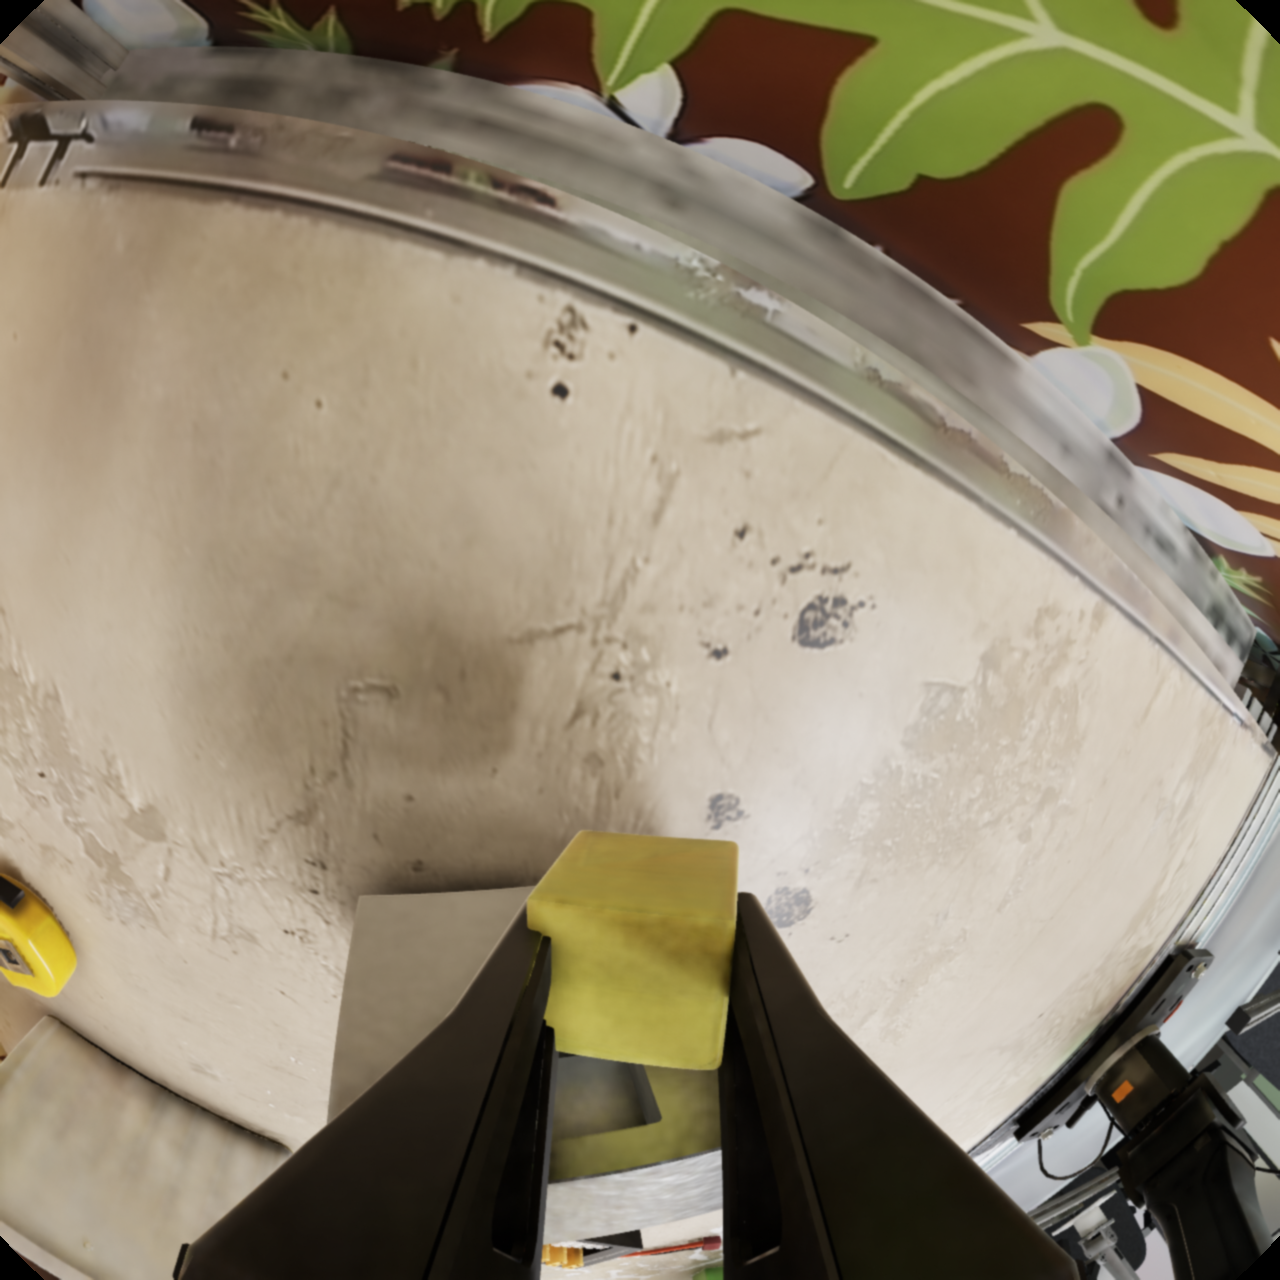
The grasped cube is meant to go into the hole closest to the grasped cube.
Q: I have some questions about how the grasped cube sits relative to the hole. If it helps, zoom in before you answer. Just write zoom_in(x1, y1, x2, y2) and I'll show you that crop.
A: zoom_in(360, 760, 860, 1260)
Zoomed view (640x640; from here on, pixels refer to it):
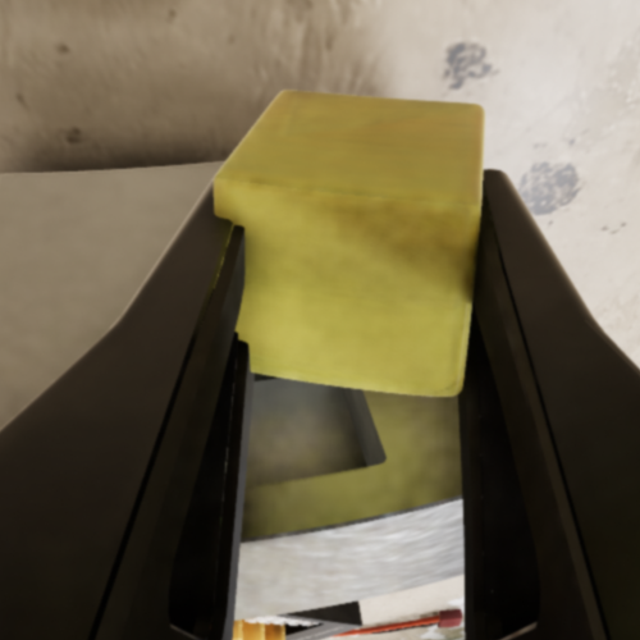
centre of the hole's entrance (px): [261, 399]
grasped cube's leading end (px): [360, 321]
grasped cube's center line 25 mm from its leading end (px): [364, 170]
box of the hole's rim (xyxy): [153, 313, 388, 494]
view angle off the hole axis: 32 degrees
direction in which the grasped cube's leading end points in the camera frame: [-0.02, 1.00, 0.06]
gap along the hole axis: 20 mm
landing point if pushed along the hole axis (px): [355, 396]
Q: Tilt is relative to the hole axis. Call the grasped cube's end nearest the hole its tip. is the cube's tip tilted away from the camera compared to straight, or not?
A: no
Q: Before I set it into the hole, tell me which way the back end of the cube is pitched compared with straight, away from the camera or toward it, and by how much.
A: Away from the camera by 13°
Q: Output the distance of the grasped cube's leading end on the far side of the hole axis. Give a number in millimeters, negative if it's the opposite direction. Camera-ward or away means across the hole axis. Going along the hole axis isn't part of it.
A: +1
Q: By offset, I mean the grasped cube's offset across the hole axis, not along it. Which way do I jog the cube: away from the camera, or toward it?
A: toward
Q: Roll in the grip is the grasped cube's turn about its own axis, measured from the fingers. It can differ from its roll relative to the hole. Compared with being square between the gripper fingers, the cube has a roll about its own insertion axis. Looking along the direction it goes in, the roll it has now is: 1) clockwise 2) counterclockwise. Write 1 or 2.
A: 1
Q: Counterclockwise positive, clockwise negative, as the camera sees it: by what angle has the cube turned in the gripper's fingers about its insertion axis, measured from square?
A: -10°
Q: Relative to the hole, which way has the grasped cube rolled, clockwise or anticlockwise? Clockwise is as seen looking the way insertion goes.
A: clockwise
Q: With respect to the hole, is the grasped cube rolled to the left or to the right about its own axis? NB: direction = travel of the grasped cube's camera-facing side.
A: left
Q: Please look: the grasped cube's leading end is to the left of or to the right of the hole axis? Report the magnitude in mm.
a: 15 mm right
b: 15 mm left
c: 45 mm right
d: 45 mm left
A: a
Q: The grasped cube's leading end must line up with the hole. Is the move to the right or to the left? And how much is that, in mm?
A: left, 15 mm
